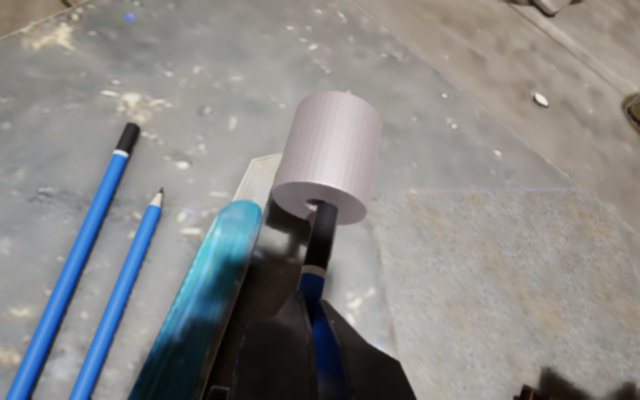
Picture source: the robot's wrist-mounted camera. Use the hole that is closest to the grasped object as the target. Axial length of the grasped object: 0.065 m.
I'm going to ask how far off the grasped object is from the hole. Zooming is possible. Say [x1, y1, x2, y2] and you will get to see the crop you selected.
[250, 140, 420, 310]
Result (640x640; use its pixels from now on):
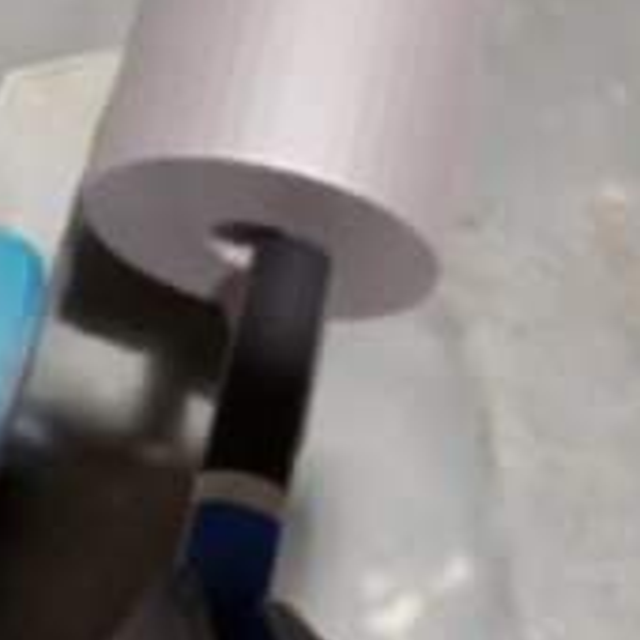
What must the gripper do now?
Tilt the grasped object's back end 8° further from the camera, pivoting on its leading end. Shift the grasped object 3 mm to the left and 8 mm further from the camera. Then push it straight in.
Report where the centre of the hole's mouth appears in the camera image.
x=259, y=248
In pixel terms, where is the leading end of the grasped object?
x=295, y=246
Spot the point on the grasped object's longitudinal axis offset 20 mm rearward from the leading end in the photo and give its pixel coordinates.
x=251, y=449
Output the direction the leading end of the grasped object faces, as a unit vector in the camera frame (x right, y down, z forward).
[0.20, -0.82, 0.53]
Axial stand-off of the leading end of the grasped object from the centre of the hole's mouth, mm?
3 mm
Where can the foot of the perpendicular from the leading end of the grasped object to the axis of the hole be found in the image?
x=253, y=272
